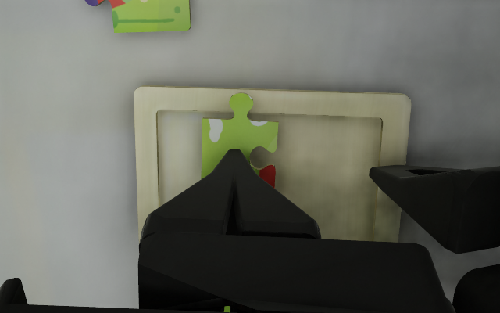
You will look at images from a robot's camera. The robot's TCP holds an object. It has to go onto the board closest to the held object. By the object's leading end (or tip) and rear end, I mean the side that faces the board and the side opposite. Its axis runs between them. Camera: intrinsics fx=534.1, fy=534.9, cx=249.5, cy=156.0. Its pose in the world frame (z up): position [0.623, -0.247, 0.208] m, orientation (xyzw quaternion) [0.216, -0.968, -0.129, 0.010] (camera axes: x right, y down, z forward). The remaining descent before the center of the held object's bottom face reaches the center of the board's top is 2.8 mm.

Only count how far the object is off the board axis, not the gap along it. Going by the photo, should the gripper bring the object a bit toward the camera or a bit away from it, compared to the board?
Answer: A bit away from the camera, 25.8 mm.

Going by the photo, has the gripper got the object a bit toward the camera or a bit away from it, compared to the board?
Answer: A bit toward the camera, 25.8 mm.

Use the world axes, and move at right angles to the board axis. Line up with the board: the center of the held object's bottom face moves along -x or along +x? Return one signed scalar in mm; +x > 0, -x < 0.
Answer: -21.4

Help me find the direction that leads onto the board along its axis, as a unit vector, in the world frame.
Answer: [0.00, 0.00, -1.00]

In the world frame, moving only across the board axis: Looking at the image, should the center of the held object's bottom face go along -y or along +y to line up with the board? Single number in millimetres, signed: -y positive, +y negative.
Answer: -19.7

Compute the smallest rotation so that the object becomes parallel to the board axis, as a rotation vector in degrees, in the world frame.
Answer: [0, 1, 0]

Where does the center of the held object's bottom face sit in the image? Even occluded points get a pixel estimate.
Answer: [239, 155]

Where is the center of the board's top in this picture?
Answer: [267, 217]

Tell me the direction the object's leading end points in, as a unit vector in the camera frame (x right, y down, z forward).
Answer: [0.01, -0.26, 0.97]

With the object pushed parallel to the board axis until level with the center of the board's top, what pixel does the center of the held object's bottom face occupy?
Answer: [239, 153]
